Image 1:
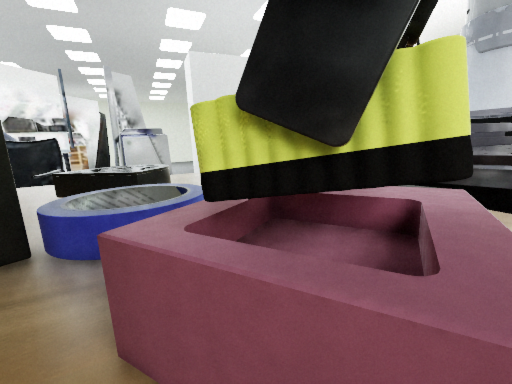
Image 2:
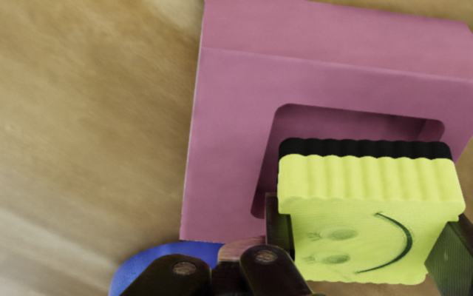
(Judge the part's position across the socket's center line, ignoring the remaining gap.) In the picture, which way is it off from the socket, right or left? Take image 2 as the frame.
right
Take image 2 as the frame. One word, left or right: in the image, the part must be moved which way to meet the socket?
left
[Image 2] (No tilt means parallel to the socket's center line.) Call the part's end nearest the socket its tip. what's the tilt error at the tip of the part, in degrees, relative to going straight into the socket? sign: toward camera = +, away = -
+6°
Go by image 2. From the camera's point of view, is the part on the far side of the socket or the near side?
The near side
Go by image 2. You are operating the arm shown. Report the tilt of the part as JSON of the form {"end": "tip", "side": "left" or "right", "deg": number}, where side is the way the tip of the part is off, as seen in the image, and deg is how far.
{"end": "tip", "side": "right", "deg": 5}
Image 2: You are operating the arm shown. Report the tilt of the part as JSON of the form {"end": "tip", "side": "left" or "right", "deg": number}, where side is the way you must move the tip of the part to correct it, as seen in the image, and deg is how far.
{"end": "tip", "side": "left", "deg": 5}
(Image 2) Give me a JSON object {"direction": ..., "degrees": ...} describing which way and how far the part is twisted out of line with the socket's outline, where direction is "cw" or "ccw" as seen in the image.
{"direction": "ccw", "degrees": 9}
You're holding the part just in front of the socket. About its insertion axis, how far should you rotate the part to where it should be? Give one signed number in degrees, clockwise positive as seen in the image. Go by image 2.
+9°
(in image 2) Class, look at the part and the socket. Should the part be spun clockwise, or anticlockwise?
clockwise
